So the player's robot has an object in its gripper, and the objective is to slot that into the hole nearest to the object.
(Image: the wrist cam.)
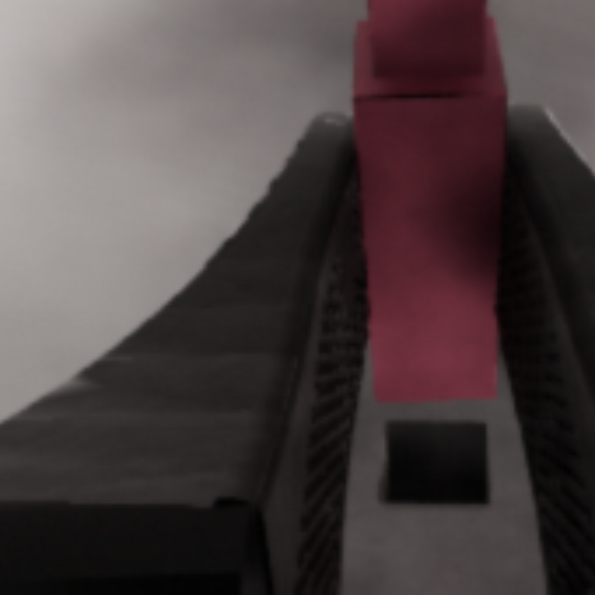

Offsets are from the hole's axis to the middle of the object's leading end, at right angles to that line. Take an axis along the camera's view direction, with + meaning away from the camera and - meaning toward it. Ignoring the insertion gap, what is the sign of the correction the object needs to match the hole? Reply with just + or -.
+
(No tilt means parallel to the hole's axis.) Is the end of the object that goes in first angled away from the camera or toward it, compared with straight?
away
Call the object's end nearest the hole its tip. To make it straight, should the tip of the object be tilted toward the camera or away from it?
The tip should be tilted 8.5° toward the camera.
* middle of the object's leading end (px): [433, 355]
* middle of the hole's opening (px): [434, 460]
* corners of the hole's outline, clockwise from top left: [384, 420], [486, 421], [489, 504], [377, 503]
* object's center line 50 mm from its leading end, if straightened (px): [424, 32]
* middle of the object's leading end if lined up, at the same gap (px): [430, 315]
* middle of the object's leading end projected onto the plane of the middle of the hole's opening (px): [437, 504]
